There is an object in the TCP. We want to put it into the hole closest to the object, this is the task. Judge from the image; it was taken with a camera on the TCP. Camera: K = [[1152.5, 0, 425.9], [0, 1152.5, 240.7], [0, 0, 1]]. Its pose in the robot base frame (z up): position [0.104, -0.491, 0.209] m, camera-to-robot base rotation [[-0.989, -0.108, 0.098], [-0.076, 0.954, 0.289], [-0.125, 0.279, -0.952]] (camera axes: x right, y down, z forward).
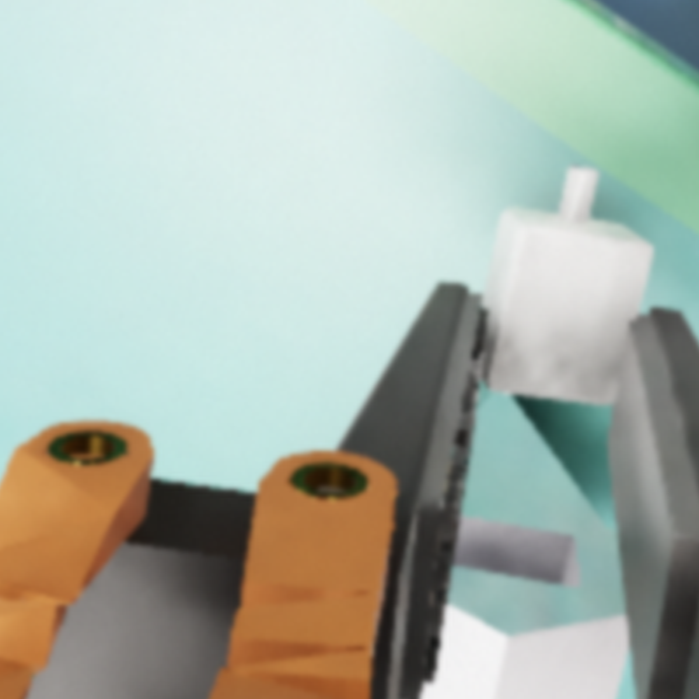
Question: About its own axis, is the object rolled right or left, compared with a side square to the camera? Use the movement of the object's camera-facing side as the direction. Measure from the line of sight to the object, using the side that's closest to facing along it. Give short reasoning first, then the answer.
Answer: Across its leading end, its midline runs from (474, 377) to (603, 394)
Square to the camera, that would run from (473, 369) to (607, 402)
So it's rolled about 20° right
=> right
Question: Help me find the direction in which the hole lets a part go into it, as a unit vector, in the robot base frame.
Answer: [0.10, 1.00, 0.00]
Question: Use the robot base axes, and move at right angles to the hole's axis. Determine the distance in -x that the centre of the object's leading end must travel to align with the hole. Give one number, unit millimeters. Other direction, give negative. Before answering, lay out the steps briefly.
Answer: Move right ≈ 0.2 mm, along [-0.99, 0.10, 0.06]
Move away from the camera ≈ 3.0 mm, along [-0.06, 0.01, -1.00]
x: 0.2 × -0.99 + 3.0 × -0.06 = -0.4 mm
=> 0.4
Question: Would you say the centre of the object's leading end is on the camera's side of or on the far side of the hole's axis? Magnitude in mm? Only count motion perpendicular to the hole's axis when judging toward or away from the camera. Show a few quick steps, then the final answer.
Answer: Leading end at (540, 385), hole at (505, 548)
Gap along the axis ≈ 27.6 mm
Pushed straight in, it lands at (501, 558)
Its miss has a component of 11.1 px towards the camera
Scale that way ≈ 3.68 px/mm
Offset = 11.1 / 3.68 = 3.0 mm
=> 3.0 mm to the camera's side
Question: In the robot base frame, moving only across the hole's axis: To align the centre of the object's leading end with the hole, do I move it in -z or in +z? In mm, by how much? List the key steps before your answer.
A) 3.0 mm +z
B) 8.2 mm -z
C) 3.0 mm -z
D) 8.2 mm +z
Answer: Move right ≈ 0.2 mm, along [-0.99, 0.10, 0.06]
Move away from the camera ≈ 3.0 mm, along [-0.06, 0.01, -1.00]
z: 0.2 × 0.06 + 3.0 × -1.0 = -3.0 mm
=> C
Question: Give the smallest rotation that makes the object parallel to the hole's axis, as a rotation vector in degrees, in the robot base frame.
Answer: [-5, 0, 1]
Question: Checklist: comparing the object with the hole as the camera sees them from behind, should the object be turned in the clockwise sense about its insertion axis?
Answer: Yes
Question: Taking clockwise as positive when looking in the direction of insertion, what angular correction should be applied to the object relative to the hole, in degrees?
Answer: 13°
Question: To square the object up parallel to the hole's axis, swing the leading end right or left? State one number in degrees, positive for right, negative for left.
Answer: 1
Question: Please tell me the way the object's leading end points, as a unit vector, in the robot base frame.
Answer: [0.11, 0.99, 0.09]
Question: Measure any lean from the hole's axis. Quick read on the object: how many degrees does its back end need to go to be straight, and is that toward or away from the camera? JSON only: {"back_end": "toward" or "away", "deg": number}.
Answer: {"back_end": "toward", "deg": 5}
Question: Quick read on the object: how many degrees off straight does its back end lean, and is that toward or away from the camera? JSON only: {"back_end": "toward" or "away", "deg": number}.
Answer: {"back_end": "away", "deg": 5}
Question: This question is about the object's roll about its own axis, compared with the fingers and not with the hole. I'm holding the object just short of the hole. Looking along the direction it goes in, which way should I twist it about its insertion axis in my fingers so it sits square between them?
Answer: Clockwise
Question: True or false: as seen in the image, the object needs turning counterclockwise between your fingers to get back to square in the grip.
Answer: False
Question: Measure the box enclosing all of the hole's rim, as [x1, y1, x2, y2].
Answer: [430, 510, 581, 589]
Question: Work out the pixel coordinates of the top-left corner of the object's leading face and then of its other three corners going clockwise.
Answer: (466, 363), (591, 379), (617, 409), (484, 392)
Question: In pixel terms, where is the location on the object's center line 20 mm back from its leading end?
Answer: (572, 246)
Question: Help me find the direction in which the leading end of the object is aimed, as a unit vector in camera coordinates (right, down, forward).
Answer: [-0.20, 0.96, 0.22]
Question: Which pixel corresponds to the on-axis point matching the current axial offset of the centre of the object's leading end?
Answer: (543, 378)
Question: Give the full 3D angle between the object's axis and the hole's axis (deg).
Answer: 5
